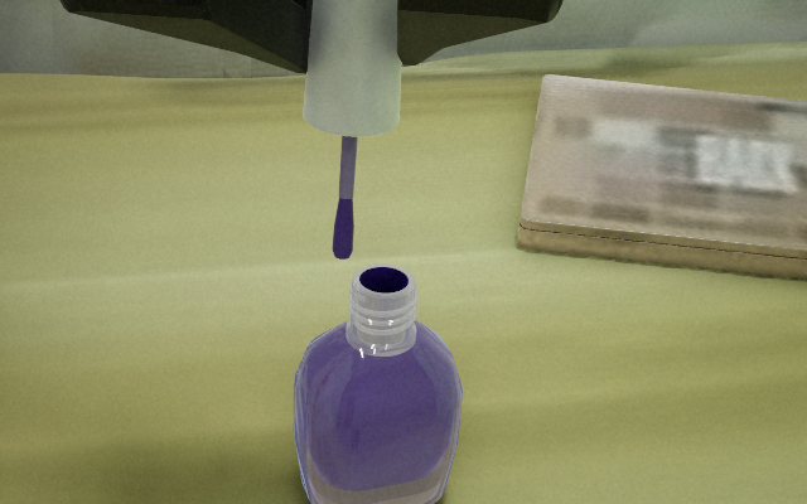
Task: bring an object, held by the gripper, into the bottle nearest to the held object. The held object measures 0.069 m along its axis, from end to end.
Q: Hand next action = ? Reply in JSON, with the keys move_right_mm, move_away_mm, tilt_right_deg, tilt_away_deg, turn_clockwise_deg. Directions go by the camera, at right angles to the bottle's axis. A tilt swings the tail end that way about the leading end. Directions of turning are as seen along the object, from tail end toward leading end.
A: {"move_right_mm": 8.1, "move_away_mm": -3.4, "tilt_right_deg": -2, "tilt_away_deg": -5, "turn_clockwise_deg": 0}
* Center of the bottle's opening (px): [384, 279]
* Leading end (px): [342, 256]
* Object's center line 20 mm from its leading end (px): [348, 158]
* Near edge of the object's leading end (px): [341, 261]
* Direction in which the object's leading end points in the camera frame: [-0.08, 0.89, 0.45]
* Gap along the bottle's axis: 0.26 cm
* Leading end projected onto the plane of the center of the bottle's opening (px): [341, 267]
